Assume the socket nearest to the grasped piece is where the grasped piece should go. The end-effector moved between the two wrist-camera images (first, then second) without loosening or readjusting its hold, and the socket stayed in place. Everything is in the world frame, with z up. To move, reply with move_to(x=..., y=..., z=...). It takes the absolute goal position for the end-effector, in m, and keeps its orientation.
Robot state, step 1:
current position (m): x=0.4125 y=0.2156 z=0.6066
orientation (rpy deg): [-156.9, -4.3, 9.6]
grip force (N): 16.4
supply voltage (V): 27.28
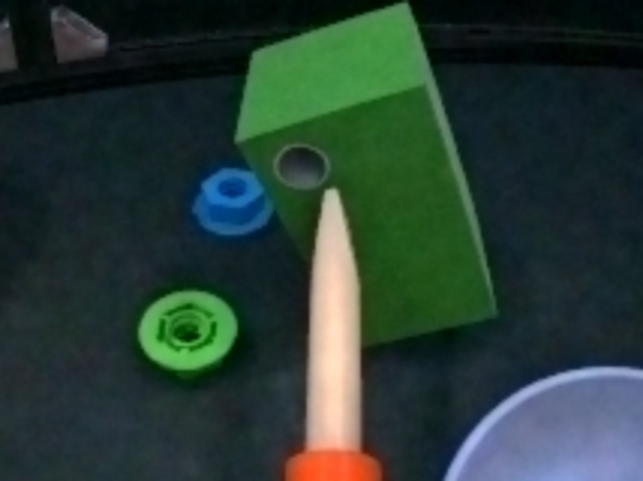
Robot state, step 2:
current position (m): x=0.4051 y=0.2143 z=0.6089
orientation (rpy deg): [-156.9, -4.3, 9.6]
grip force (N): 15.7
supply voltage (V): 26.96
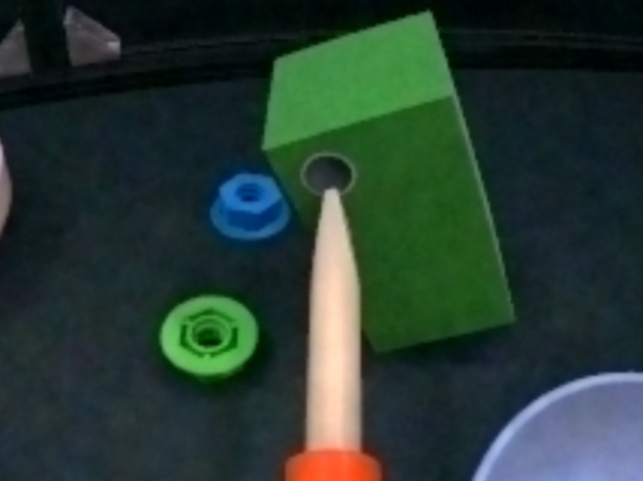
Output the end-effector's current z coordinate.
0.6089

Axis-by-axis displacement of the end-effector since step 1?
x=-0.0074 y=-0.0013 z=0.0023
